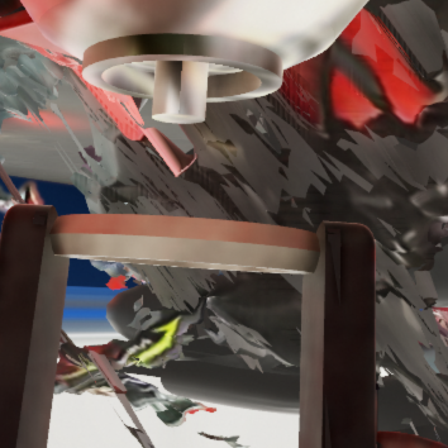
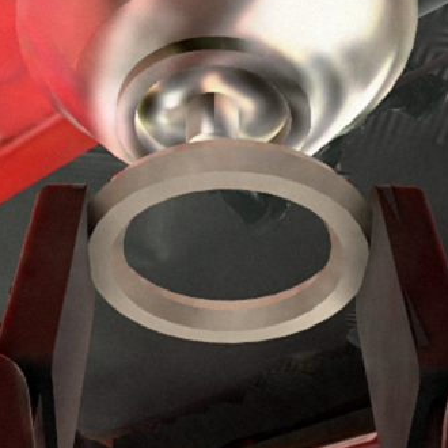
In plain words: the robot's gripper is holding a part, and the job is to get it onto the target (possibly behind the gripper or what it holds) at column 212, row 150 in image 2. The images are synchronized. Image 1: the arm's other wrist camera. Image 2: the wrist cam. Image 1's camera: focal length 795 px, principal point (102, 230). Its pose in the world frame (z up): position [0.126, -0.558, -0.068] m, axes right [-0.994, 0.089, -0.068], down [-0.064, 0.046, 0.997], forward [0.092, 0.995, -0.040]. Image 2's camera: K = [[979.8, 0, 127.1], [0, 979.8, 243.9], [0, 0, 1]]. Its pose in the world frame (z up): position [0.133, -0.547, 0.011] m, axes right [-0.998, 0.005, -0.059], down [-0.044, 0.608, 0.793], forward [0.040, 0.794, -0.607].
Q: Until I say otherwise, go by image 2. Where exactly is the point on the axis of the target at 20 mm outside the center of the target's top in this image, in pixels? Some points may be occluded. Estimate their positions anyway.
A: (211, 257)
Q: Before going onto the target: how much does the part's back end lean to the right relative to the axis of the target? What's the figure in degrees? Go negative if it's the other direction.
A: 0
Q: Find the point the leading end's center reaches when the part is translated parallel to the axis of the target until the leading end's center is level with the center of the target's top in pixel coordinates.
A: (225, 149)
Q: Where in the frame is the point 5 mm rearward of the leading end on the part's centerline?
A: (226, 263)
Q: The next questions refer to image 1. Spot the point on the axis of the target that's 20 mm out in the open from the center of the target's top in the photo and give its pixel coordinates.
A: (169, 250)
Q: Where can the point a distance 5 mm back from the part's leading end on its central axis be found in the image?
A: (182, 260)
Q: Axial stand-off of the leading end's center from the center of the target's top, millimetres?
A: 16.4 mm
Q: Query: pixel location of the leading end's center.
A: (184, 227)
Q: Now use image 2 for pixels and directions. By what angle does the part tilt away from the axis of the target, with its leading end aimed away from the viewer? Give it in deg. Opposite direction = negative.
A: 1
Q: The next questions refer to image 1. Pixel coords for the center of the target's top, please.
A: (178, 118)
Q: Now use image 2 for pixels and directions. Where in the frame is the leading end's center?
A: (226, 235)
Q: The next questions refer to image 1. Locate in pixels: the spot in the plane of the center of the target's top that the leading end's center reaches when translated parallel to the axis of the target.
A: (191, 118)
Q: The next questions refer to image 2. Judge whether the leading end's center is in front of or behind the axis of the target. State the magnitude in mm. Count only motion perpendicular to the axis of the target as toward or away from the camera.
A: In front, 0.4 mm
